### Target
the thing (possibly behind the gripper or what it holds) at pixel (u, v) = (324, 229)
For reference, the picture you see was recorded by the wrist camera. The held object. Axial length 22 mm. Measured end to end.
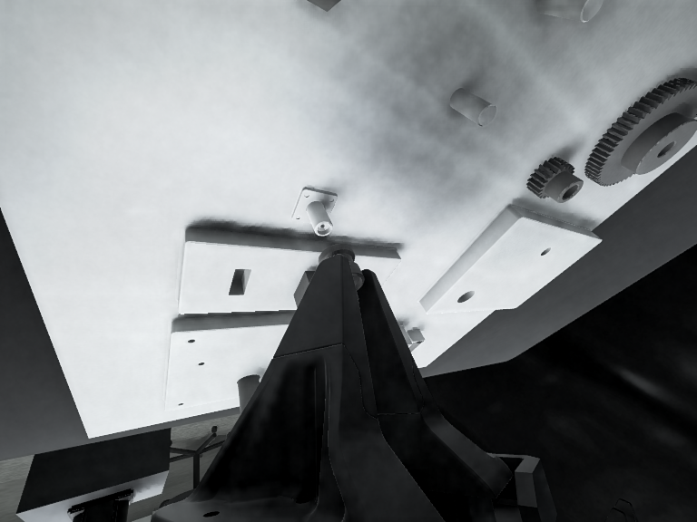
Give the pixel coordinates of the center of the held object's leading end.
x=335, y=256
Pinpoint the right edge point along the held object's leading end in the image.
x=352, y=249
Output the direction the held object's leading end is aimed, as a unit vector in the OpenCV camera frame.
[-0.33, -0.72, 0.61]
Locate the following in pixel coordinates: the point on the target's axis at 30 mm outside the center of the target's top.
x=348, y=282
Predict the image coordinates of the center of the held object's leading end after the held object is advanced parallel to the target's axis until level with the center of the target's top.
x=324, y=232
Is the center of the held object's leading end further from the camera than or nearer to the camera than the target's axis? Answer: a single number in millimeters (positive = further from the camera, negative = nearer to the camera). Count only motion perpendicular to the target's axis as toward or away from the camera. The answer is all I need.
1.7
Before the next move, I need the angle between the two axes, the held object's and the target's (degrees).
1.2
